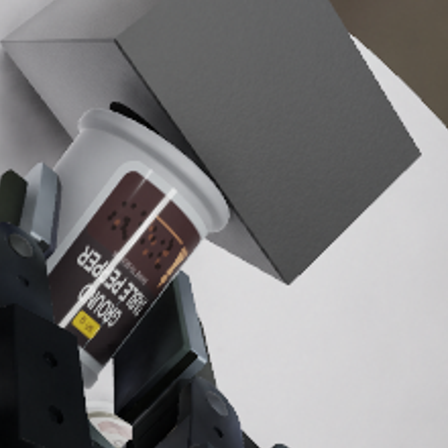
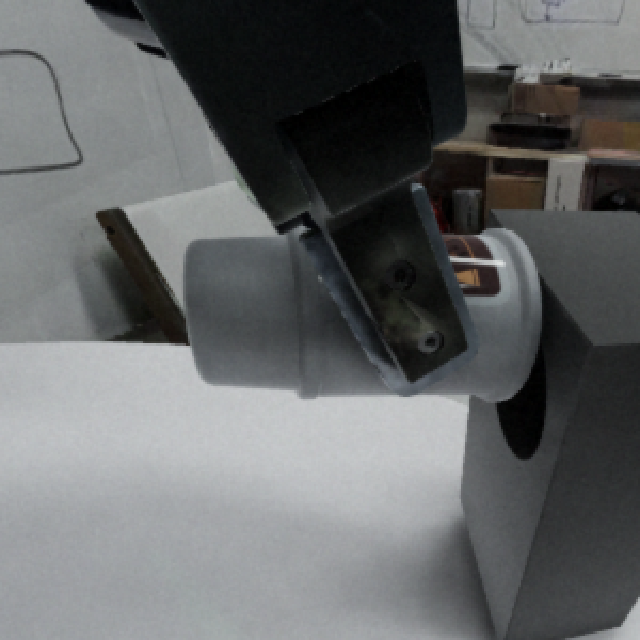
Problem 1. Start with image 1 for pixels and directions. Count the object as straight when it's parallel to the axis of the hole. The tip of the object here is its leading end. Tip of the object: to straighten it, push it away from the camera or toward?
Toward
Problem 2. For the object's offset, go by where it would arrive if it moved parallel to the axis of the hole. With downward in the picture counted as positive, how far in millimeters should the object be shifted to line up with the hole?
+1.3 mm
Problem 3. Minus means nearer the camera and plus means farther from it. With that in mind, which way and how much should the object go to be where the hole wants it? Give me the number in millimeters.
+17.2 mm
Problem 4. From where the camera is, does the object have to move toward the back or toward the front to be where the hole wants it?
back
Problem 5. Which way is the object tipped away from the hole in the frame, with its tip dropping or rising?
rising
